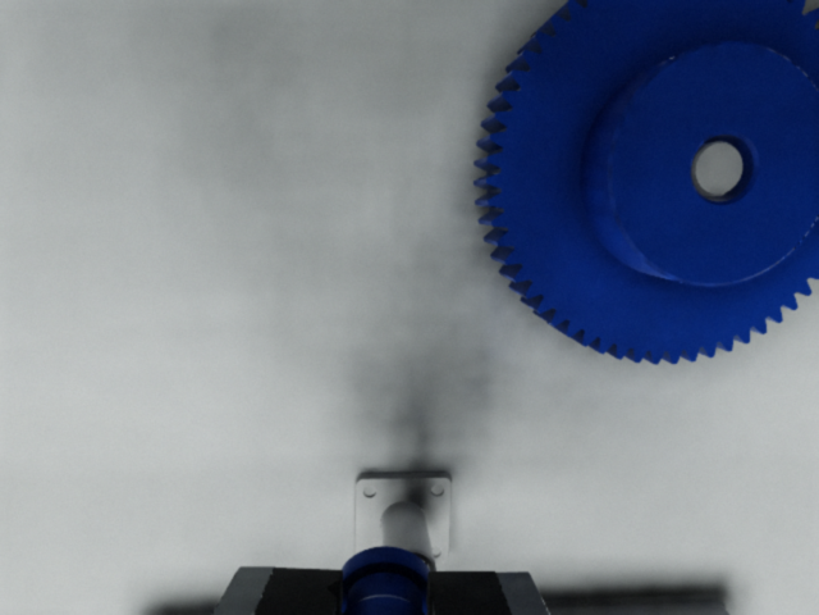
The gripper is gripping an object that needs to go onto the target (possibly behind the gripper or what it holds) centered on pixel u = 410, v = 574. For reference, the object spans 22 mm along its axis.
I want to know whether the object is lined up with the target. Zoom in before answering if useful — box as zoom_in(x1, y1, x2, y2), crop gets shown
zoom_in(280, 445, 450, 615)
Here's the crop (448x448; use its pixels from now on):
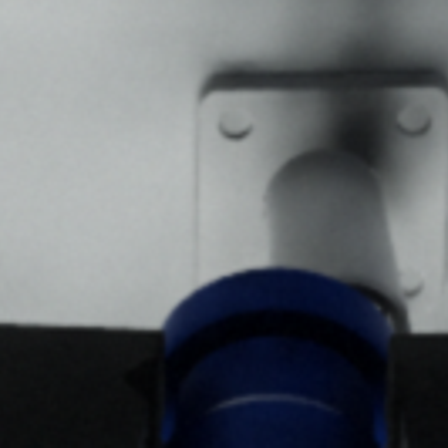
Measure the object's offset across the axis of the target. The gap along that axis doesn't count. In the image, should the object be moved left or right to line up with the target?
Right
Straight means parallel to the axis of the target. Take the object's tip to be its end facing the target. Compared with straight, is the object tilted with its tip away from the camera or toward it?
It's tilted with its tip toward the camera.
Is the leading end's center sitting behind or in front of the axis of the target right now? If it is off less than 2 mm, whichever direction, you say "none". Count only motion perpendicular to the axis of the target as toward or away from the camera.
none
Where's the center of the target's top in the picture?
(343, 341)
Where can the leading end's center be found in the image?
(276, 359)
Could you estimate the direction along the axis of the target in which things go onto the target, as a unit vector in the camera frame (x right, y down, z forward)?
[-0.09, -0.18, 0.98]
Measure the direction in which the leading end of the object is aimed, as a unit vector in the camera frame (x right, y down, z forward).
[-0.01, -0.35, 0.94]
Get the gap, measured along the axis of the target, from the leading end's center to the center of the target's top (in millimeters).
1
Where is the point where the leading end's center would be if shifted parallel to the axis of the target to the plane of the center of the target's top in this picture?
(275, 344)
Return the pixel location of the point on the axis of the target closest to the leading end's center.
(345, 356)
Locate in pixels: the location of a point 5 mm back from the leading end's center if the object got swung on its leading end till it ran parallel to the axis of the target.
(281, 417)
